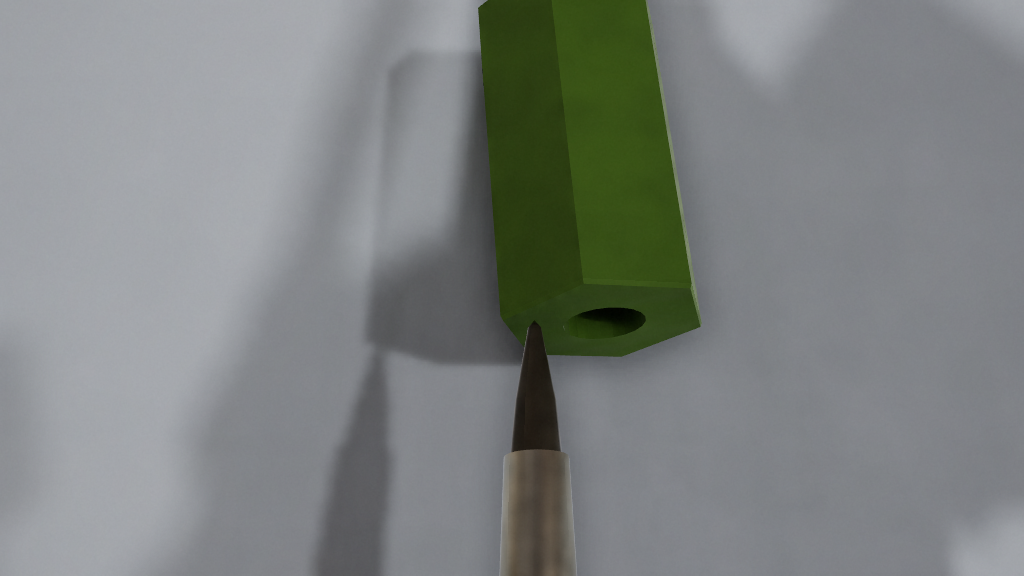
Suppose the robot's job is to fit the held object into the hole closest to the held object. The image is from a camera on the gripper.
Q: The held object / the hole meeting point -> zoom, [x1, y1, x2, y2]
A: [350, 196, 730, 576]
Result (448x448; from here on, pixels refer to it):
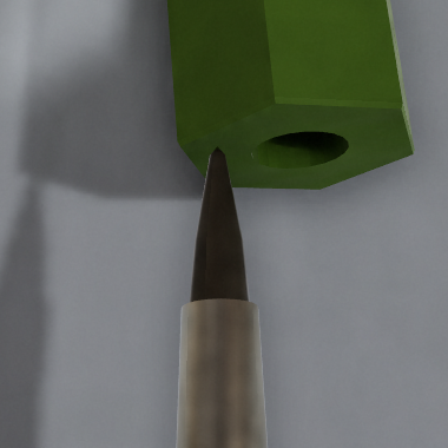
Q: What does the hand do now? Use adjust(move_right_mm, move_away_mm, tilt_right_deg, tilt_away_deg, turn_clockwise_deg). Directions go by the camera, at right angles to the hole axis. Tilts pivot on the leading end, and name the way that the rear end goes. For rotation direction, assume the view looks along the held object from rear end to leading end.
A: adjust(8.6, 6.6, 4, -1, 0)
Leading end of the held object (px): (217, 146)
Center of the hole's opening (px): (300, 150)
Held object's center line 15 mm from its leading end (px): (219, 289)
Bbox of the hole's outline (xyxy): [251, 131, 348, 168]
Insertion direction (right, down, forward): [-0.07, -0.91, 0.41]
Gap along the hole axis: 1.2 mm
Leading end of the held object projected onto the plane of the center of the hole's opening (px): (216, 135)
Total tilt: 4 degrees
